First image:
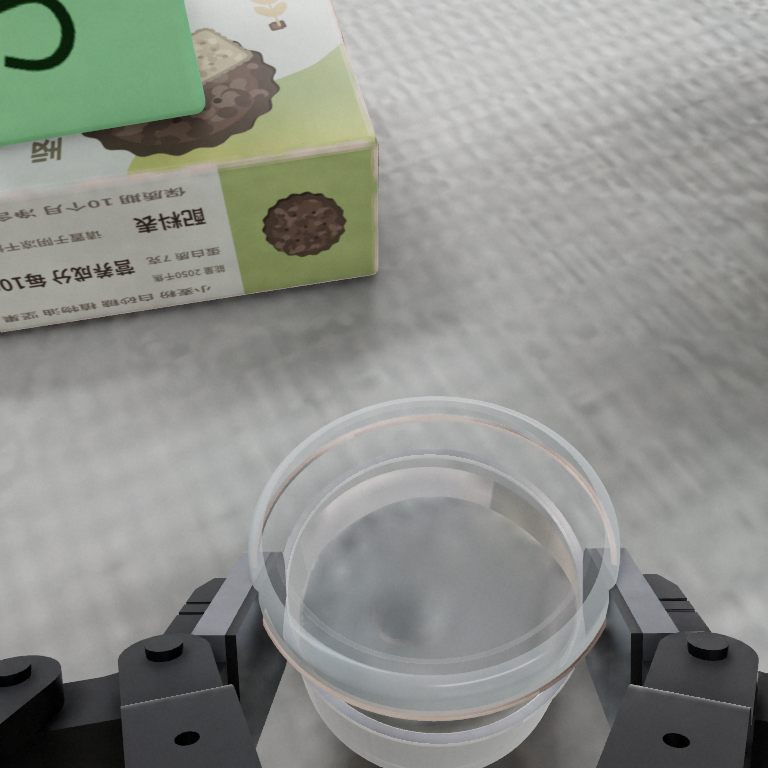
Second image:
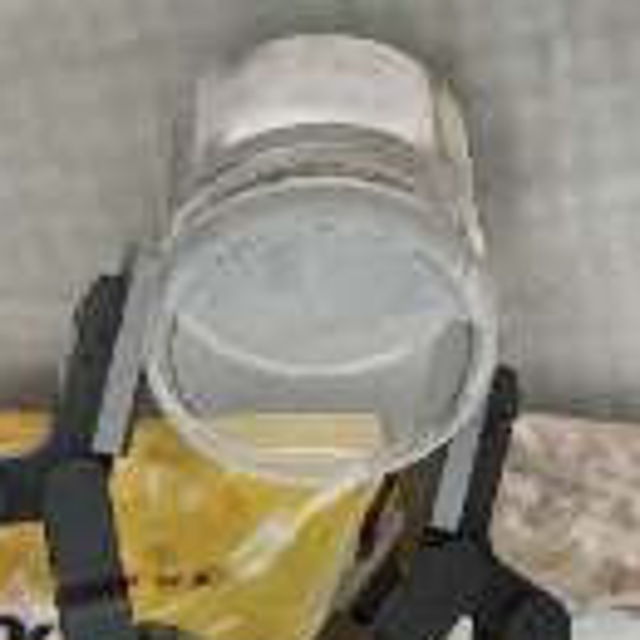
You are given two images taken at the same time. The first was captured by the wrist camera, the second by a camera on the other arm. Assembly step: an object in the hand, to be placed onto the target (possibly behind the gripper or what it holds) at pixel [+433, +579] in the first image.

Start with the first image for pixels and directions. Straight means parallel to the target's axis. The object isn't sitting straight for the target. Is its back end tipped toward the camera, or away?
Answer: Away
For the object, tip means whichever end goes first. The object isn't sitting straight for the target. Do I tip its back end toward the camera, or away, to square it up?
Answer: Toward
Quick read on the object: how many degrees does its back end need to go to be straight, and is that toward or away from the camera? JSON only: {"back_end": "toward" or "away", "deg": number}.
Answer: {"back_end": "toward", "deg": 10}
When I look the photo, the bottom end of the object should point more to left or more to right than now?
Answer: left
